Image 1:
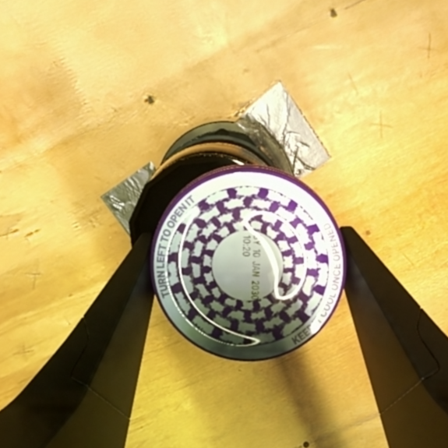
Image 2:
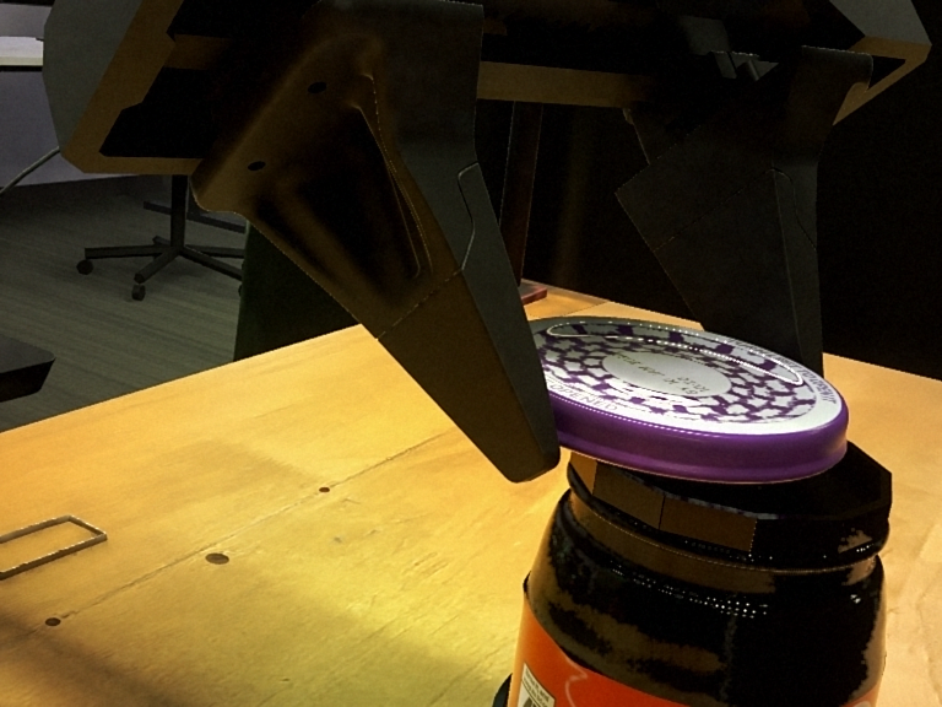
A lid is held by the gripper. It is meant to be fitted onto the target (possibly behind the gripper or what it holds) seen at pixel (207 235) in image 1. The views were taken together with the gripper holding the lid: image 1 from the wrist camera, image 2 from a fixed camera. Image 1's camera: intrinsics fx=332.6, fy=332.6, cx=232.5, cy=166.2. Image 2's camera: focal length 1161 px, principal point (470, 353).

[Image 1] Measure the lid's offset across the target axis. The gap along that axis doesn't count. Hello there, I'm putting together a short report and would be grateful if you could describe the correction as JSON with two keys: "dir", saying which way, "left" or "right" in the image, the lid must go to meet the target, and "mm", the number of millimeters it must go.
{"dir": "left", "mm": 16}

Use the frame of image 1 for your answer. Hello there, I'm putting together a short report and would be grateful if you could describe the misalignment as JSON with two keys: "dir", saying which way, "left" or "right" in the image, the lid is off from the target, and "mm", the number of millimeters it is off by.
{"dir": "right", "mm": 16}

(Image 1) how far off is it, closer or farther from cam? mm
farther, 5 mm

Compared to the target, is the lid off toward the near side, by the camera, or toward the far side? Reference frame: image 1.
Toward the far side, 5 mm.
